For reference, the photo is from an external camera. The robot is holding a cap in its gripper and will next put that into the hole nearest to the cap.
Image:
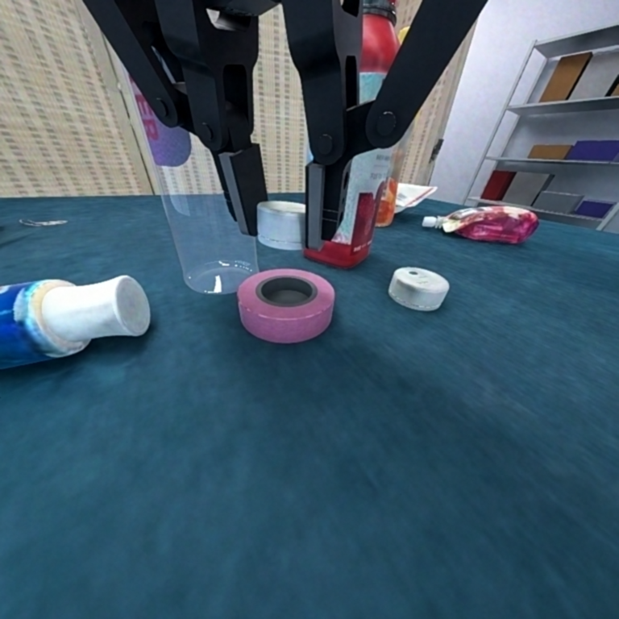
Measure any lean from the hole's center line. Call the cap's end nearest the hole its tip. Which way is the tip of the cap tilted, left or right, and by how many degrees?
Left, 3 degrees

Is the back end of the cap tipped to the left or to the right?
right

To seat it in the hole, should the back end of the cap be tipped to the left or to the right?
left
